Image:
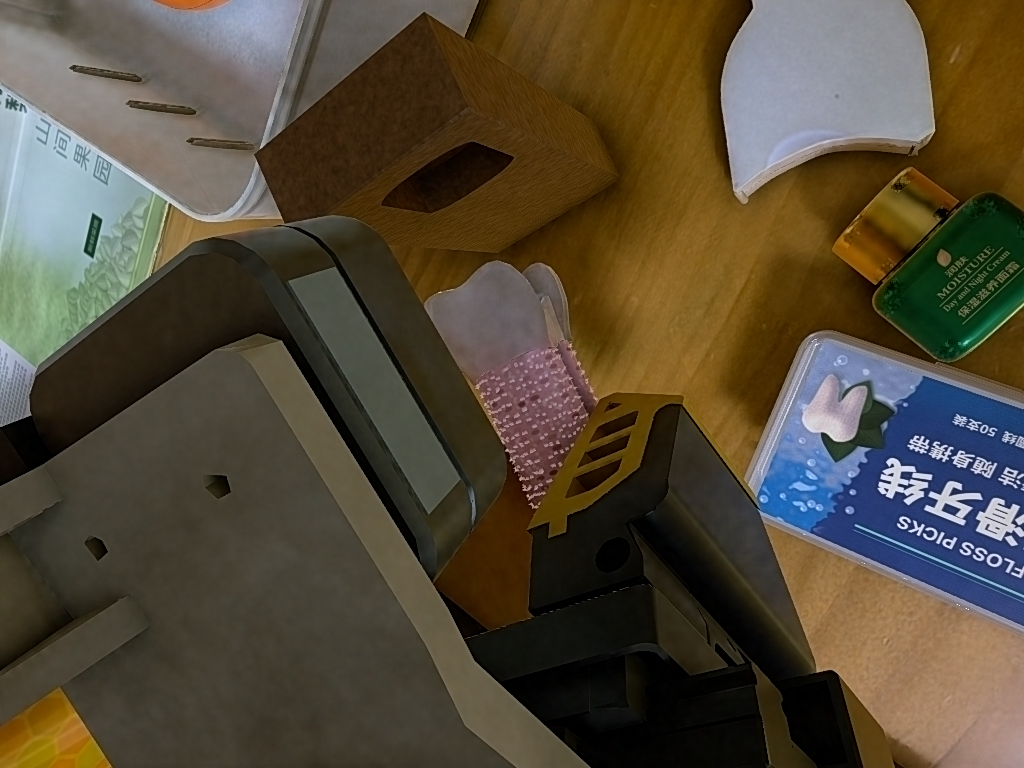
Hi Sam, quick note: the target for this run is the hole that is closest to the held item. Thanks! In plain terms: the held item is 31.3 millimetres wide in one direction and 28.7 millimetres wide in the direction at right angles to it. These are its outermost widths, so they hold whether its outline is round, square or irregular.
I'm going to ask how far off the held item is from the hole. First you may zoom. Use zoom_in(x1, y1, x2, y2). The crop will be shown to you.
zoom_in(240, 0, 790, 550)
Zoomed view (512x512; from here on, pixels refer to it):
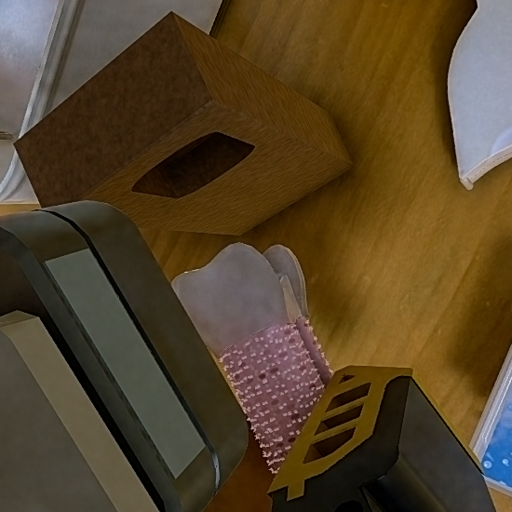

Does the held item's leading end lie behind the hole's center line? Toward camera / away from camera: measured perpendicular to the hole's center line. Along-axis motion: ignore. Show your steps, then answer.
Leading end at (227, 259), hole at (194, 168)
Gap along the axis ≈ 27.4 mm
Pushed straight in, it lands at (185, 169)
Its miss has a component of 2.7 px toward the viewer
Scale that way ≈ 1.31 px/mm
Offset = 2.7 / 1.31 = 2.1 mm
Final answer: No

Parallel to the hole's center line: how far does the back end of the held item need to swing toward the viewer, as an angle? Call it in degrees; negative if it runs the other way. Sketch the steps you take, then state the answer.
If it were straight, the held item would be seen about 78° from end-on
It's seen about 79° from end-on
Its back end leans 79 - 78 = 1° away from the viewer, so its leading end points toward the viewer
Final answer: 1

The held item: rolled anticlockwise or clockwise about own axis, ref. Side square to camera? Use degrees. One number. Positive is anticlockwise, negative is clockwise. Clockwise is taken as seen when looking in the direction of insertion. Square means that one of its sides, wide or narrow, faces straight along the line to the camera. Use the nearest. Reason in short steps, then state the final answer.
Across its leading end, its midline runs from (194, 278) to (262, 239)
Square to the camera, that would run from (189, 277) to (265, 241)
So it's rolled about 23° anticlockwise
Final answer: 23

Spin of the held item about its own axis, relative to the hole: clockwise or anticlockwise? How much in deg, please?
Clockwise, 1°

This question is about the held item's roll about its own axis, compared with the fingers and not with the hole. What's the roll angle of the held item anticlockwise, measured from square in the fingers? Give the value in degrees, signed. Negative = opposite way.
-1

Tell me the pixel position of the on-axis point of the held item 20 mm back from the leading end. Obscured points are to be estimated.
(258, 326)

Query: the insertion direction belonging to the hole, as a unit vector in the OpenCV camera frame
[-0.42, -0.91, 0.06]

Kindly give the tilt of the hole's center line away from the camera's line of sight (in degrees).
70°

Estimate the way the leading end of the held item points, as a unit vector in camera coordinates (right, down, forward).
[-0.42, -0.91, 0.05]

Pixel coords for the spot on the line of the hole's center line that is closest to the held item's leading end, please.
(236, 257)

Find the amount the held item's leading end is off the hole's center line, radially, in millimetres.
3.1 mm
